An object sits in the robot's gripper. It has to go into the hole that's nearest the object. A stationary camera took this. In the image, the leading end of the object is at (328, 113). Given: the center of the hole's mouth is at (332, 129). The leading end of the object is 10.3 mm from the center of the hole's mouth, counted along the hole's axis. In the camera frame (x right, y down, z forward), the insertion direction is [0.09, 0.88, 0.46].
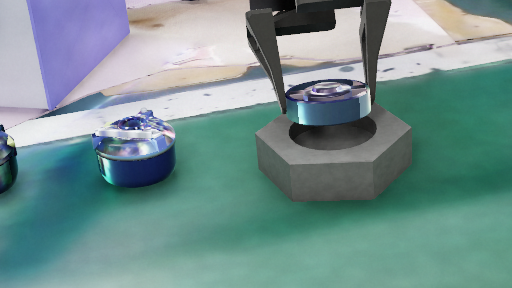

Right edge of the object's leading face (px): (370, 110)
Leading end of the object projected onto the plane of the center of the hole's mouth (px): (329, 125)
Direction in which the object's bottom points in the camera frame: [0.10, 0.94, 0.32]
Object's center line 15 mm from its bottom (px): (327, 95)
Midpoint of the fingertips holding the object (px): (328, 107)
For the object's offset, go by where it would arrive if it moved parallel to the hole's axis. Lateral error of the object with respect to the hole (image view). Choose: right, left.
Left
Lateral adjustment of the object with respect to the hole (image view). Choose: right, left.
Right
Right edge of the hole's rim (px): (376, 126)
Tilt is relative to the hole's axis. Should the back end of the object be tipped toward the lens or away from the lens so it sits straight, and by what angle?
Toward the lens, 9.0°
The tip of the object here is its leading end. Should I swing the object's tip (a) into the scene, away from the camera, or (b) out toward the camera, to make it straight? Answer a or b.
a
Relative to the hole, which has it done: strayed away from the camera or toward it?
away
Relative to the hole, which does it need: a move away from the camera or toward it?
toward
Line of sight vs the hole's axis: 62.9°
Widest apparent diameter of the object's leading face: 84 px
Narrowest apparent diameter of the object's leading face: 25 px
